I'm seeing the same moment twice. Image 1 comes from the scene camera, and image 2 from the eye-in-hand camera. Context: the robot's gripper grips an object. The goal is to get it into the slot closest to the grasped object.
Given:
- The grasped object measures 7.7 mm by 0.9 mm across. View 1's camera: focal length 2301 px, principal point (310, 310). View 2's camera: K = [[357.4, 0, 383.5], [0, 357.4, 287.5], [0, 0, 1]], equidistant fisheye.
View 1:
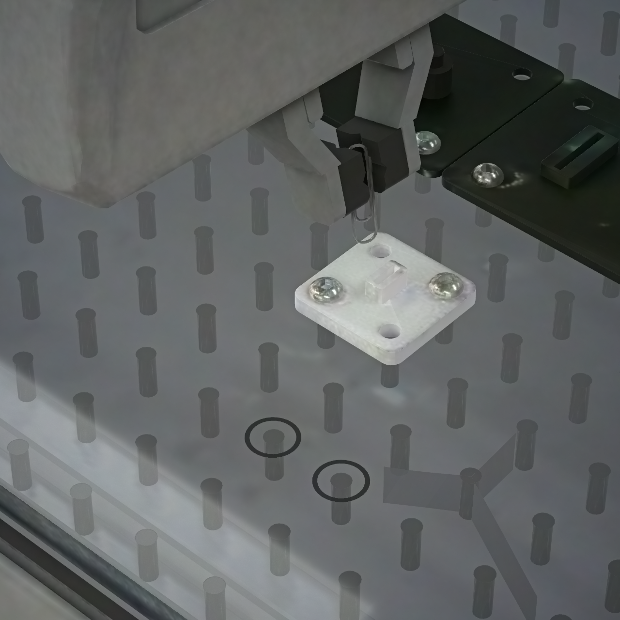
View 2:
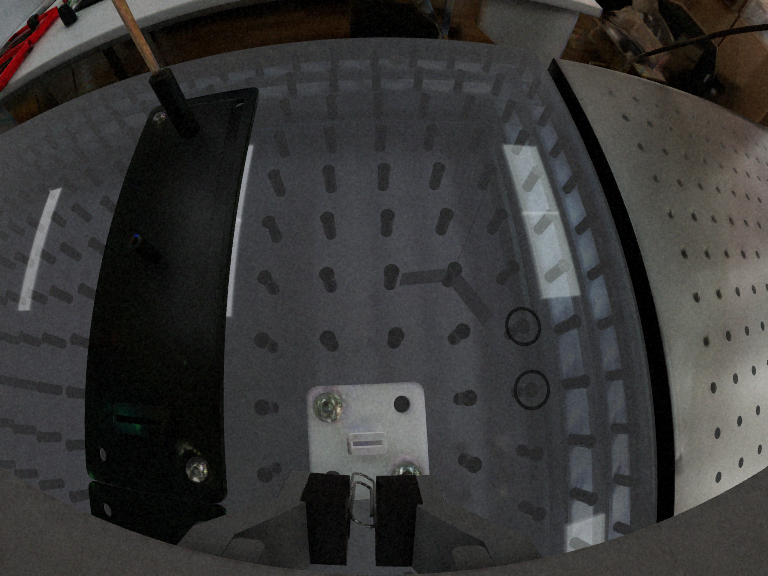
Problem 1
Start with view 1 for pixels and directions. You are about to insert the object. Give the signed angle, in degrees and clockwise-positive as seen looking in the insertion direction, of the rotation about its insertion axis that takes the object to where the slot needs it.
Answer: -30°

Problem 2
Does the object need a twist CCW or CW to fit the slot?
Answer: It needs a 30° twist CCW.

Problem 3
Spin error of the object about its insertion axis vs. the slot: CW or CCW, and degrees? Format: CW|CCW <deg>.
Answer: CW 30

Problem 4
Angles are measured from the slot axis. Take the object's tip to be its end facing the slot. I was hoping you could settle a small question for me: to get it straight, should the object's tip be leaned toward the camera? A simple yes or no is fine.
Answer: No

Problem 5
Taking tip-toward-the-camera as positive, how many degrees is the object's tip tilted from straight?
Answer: 5 degrees

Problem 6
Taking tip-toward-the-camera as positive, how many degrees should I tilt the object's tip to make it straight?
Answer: -5 degrees

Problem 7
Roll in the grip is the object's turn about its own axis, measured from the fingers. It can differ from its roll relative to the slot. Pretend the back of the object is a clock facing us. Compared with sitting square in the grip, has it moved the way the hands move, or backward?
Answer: It has moved the way the hands move, 25°.

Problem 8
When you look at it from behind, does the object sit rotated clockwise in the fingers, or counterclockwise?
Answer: clockwise

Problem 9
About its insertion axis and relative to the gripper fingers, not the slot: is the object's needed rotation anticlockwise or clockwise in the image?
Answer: anticlockwise

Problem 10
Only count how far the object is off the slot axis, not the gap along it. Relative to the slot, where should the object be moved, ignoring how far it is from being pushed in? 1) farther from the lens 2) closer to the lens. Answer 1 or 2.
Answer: 2

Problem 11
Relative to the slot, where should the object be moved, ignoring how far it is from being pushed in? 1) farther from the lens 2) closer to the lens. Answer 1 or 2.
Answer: 2

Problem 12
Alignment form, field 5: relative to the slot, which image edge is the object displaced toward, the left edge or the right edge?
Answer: Left edge

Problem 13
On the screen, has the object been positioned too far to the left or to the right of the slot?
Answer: It has been positioned too far to the left.

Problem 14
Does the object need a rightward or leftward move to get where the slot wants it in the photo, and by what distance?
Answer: Rightward, 6 mm

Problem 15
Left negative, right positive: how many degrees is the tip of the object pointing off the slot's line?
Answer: 5°

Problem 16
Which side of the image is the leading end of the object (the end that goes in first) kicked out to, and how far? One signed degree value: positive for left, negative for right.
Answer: -5°
